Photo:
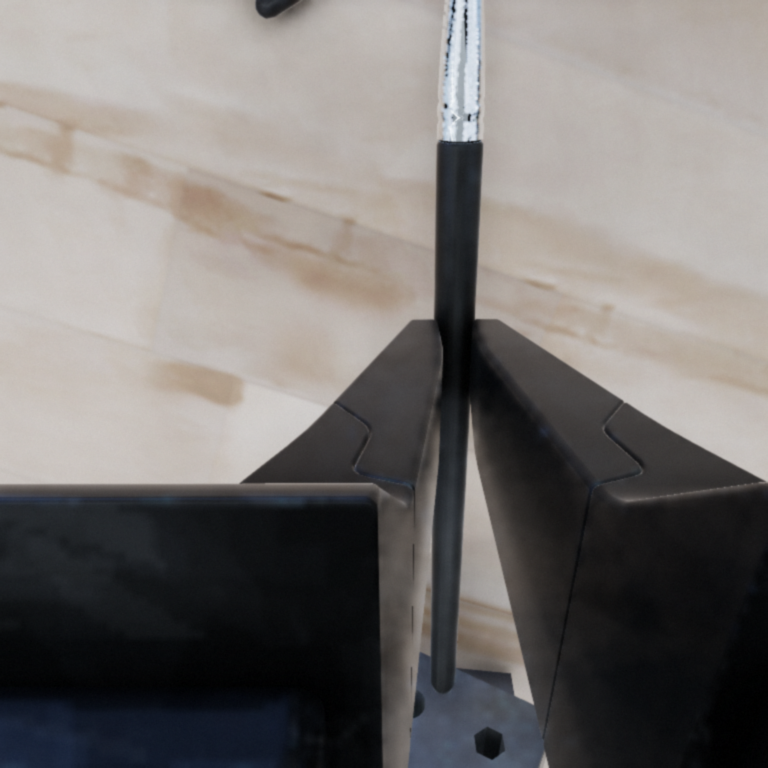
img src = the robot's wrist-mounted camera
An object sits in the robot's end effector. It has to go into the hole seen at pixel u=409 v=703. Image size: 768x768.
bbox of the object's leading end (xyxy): [431, 680, 453, 698]
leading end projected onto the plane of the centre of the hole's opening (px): x=441, y=706
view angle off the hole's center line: 28°

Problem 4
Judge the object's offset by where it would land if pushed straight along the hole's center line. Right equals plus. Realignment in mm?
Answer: -6.7 mm

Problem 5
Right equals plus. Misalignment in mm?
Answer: 6.7 mm

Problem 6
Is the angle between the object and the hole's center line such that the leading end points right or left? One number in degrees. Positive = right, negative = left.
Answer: 1
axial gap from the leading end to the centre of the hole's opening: 0.69 cm
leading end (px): x=442, y=688
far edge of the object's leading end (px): x=442, y=680

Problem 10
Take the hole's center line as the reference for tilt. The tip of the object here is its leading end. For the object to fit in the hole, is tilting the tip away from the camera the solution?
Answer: Yes

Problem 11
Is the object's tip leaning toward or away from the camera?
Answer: It's leaning toward the camera.
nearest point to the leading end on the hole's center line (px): x=409, y=685
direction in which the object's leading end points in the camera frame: [0.02, 0.89, 0.45]
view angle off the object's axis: 40°
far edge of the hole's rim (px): x=410, y=687

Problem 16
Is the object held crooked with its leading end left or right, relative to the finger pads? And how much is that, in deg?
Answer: 0°
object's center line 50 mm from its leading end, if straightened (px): x=452, y=522
